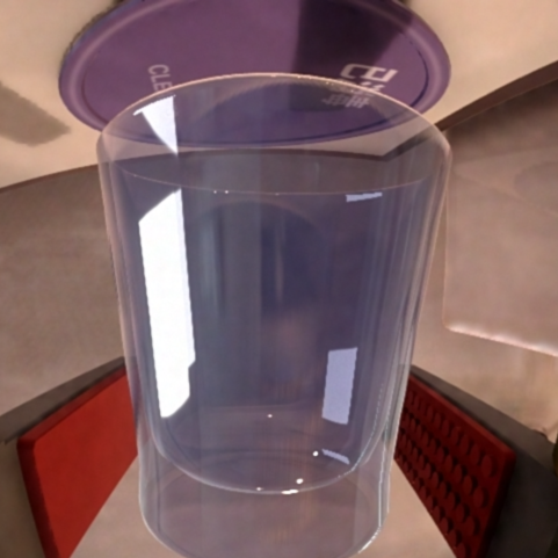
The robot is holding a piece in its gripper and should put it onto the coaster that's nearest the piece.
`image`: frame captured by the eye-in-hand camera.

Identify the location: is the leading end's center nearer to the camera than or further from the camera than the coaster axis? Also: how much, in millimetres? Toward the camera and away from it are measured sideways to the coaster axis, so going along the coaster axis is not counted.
nearer, 4.0 mm
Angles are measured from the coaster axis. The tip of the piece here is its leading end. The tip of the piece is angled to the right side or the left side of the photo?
It is angled to the right side.
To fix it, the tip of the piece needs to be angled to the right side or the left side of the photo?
It needs to be angled to the left side.
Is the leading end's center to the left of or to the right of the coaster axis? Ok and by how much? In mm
right, 3.6 mm
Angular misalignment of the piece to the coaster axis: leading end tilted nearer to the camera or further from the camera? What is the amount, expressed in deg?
further, 1 degree
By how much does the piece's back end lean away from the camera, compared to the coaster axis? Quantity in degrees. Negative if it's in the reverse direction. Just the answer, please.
-1
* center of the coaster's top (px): (255, 89)
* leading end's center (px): (274, 154)
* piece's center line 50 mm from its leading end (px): (266, 370)
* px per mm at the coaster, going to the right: 4.3
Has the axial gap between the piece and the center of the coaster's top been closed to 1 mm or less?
no
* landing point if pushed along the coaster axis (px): (270, 82)
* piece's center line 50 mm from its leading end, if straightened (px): (281, 369)
